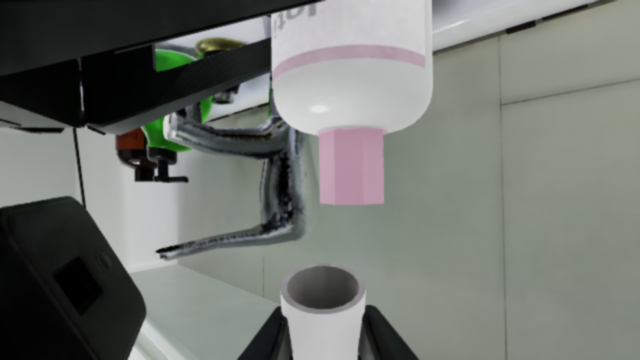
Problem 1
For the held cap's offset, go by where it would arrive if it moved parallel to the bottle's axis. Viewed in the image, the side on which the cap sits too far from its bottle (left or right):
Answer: Left
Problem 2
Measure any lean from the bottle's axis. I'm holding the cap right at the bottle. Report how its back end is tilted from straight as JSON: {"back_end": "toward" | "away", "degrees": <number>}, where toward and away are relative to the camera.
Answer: {"back_end": "away", "degrees": 17}
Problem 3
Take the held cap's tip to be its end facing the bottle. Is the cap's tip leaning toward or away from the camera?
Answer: It's leaning toward the camera.
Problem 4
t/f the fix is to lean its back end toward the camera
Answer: true
